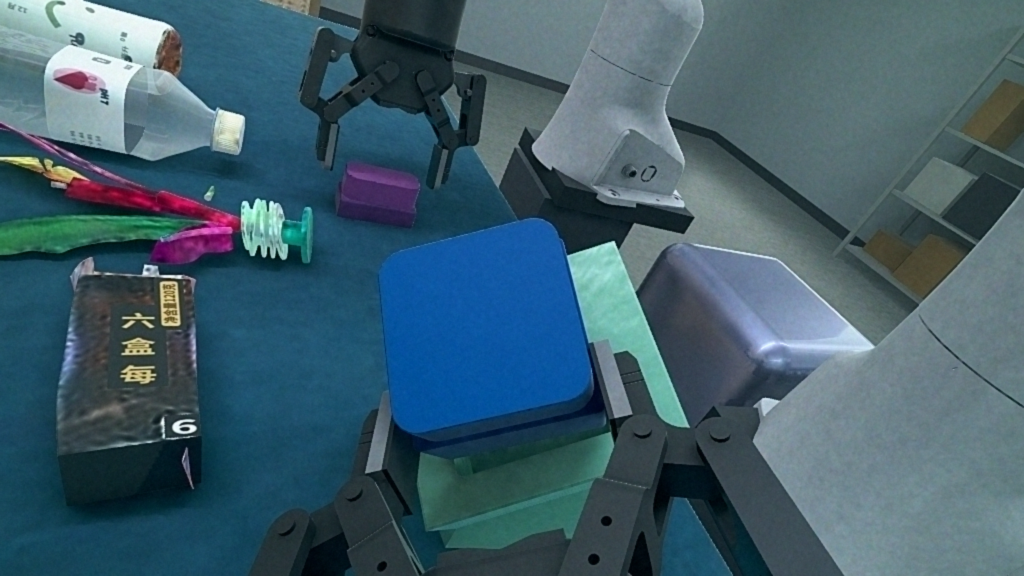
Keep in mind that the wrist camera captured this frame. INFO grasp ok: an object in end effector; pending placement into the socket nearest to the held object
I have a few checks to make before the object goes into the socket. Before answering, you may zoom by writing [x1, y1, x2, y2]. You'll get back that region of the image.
[300, 150, 700, 550]
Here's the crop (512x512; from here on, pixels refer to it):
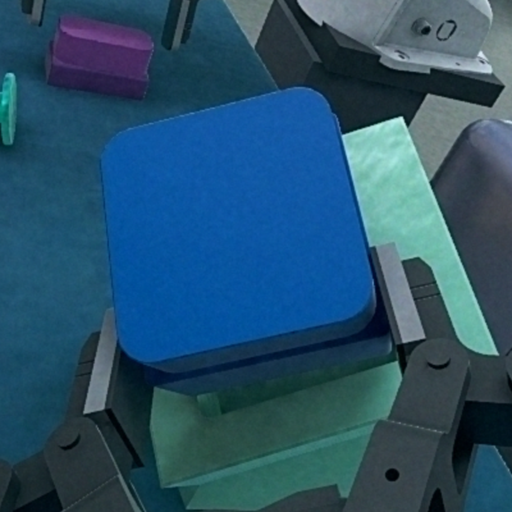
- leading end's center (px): [269, 274]
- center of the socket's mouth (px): [276, 287]
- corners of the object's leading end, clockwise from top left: [160, 204], [345, 160], [393, 353], [186, 397]
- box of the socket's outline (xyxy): [159, 169, 408, 420]
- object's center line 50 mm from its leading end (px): [235, 229]
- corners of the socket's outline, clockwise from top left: [159, 226], [342, 169], [408, 357], [202, 420]
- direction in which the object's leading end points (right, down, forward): [0.17, 0.36, 0.92]
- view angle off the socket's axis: 16 degrees
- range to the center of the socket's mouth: 23.5 cm
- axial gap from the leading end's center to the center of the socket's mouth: 7 mm
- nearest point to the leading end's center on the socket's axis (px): [273, 283]
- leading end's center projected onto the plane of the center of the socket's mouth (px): [272, 279]
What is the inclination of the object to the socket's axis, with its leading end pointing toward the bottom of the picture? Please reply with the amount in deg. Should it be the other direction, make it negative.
-1
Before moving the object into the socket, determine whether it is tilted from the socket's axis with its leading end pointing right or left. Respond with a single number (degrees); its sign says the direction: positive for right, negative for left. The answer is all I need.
1
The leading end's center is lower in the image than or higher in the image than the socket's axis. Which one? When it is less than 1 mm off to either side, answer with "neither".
higher
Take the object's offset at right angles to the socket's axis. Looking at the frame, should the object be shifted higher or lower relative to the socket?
Lower
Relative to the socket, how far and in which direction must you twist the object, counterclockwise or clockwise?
Twist it 5° counterclockwise.
